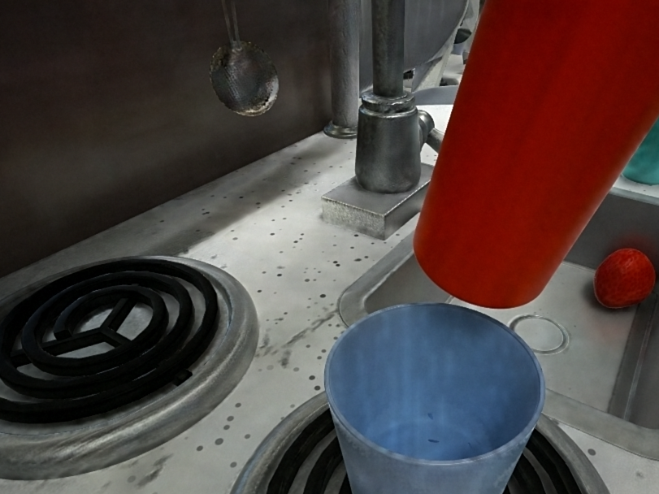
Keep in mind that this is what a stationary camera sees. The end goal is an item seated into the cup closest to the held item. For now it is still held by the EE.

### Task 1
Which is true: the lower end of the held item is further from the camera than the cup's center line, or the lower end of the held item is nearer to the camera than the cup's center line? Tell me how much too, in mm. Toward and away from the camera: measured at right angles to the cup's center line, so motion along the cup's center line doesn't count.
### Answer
further, 24 mm

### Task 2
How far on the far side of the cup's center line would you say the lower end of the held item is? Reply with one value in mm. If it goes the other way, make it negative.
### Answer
24

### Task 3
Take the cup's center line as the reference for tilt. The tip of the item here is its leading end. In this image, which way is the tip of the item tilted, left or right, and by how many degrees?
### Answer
Left, 13 degrees

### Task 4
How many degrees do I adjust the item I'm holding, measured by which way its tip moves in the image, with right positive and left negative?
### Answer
13°

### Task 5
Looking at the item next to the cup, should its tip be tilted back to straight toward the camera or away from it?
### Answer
Its tip should be tilted back toward the camera.

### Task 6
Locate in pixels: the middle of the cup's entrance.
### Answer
(433,369)

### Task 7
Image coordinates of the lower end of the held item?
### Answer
(478,259)

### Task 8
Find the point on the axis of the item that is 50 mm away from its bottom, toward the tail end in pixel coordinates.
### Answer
(584,34)

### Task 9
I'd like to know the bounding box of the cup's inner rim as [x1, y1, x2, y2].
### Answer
[330, 304, 539, 461]

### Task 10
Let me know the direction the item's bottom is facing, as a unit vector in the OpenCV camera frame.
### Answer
[-0.22, 0.64, 0.74]

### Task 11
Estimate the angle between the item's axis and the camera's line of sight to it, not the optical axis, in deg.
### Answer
52 deg

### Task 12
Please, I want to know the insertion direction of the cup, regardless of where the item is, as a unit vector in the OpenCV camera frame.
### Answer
[-0.03, 0.77, 0.64]

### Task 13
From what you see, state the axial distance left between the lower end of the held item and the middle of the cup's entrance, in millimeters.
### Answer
14 mm

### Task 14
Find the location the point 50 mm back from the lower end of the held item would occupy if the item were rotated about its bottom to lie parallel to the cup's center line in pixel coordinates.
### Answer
(517,13)

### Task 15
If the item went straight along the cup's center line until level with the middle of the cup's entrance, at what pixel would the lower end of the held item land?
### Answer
(471,305)
